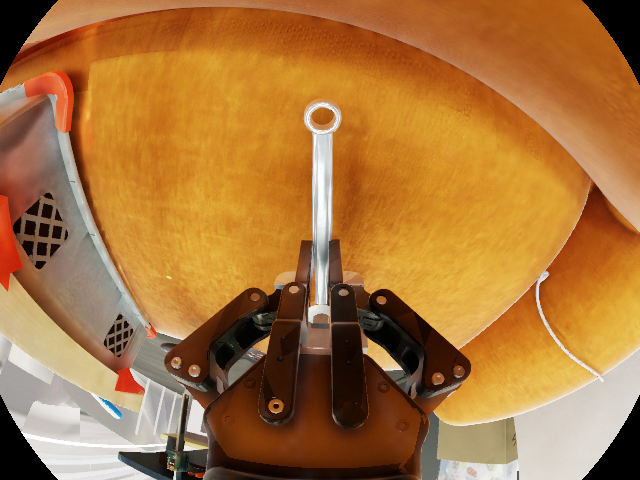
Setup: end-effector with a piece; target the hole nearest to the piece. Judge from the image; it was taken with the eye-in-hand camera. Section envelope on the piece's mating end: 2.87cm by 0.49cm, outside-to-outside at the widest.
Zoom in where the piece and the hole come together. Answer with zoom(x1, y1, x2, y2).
zoom(240, 210, 410, 380)
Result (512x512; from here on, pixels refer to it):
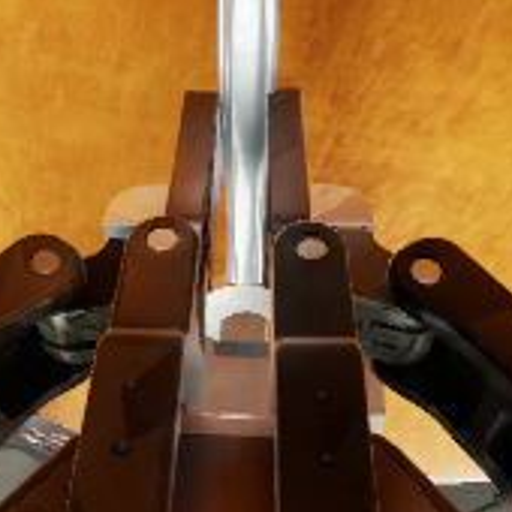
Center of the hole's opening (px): [258, 349]
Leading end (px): [245, 337]
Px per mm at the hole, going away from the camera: 2.8
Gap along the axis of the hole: 29.2 mm
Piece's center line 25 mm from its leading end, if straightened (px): [243, 295]
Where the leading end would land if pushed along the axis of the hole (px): [247, 375]
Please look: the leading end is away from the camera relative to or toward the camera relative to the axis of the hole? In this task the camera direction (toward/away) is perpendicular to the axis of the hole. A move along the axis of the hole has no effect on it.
Toward
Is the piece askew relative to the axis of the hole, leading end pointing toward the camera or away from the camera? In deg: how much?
8.9 deg toward
